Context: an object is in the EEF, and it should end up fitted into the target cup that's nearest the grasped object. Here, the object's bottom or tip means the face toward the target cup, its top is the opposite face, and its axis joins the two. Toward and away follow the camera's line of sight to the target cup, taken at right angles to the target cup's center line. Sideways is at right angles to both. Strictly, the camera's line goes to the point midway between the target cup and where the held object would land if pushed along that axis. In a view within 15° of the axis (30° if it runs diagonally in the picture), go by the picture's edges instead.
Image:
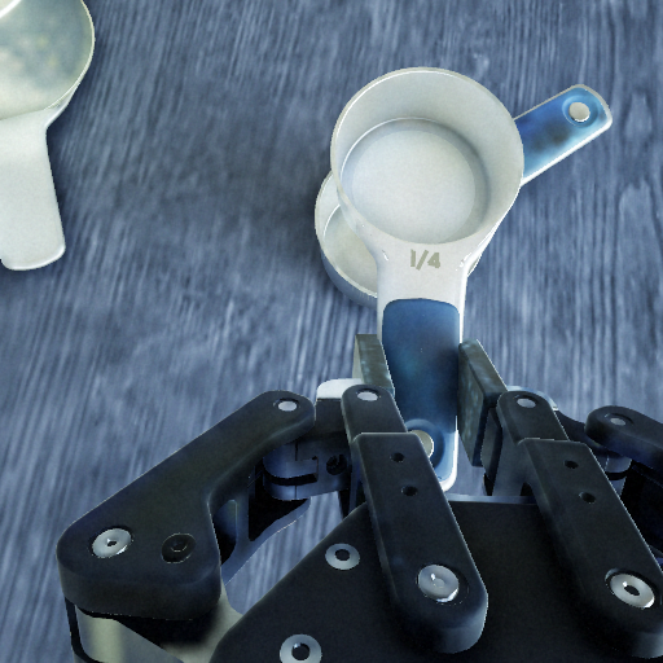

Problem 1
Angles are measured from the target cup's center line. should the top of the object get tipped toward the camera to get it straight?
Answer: no
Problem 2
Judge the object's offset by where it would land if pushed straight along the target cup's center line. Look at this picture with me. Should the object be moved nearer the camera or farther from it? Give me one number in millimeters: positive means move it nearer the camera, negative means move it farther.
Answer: +5.0 mm
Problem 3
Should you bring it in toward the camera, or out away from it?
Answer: In toward the camera
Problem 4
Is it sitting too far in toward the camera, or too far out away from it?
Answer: Too far out away from it
